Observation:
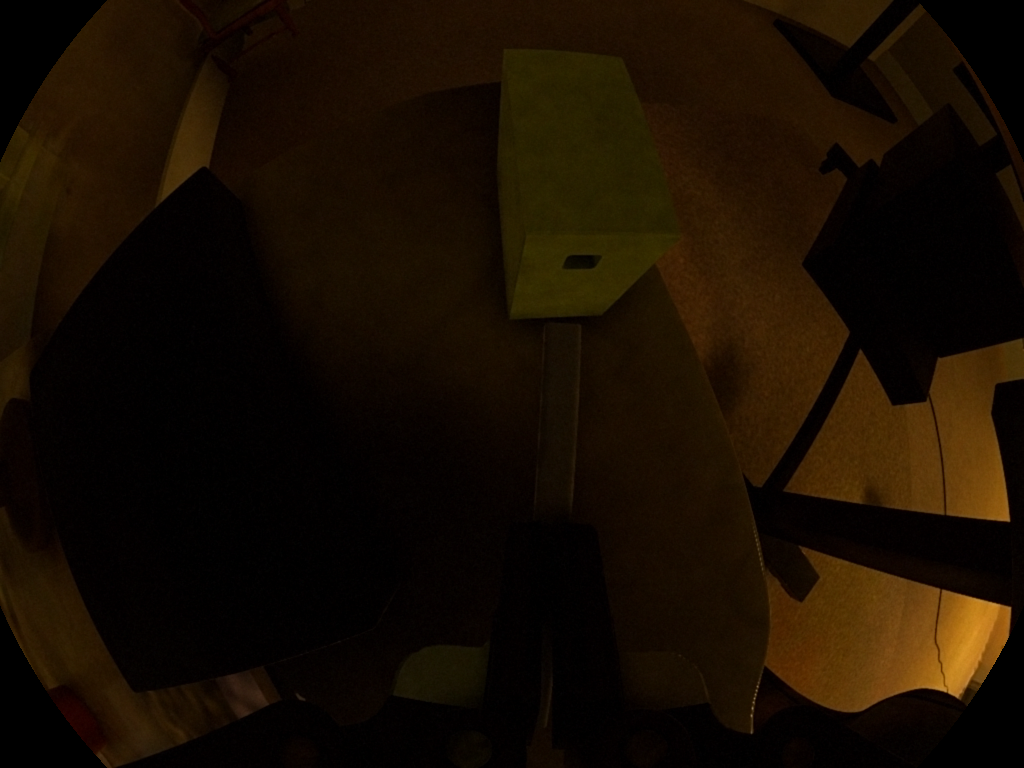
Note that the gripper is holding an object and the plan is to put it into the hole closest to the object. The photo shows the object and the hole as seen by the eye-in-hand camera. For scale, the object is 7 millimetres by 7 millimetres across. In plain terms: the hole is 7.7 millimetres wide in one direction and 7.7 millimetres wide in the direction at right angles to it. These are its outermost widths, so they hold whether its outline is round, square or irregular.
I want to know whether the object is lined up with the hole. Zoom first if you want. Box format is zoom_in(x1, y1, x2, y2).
zoom_in(450, 190, 780, 520)
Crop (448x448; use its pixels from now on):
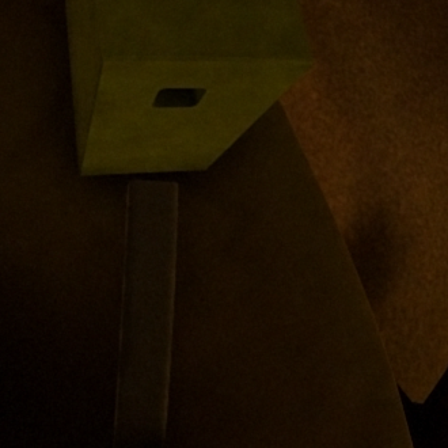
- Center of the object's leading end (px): [152, 186]
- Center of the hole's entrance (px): [178, 98]
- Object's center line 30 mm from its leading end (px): [141, 393]
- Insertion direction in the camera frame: [-0.08, -0.99, 0.10]
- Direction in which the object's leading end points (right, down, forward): [0.06, -1.00, 0.08]
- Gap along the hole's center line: 14.6 mm
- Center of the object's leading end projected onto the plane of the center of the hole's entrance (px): [141, 95]

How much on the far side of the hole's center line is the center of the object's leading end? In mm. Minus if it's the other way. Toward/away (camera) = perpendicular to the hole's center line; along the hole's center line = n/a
-3.0

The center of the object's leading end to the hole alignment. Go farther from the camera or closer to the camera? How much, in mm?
Farther, 3.0 mm

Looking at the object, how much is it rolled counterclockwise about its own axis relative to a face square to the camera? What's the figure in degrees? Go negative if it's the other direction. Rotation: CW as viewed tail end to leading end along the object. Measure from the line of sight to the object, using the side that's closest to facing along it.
-5.8

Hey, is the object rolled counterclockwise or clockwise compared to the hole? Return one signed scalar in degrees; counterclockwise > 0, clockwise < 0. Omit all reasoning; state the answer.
4.6

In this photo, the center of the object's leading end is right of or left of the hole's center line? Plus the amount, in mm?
Left, 5.7 mm
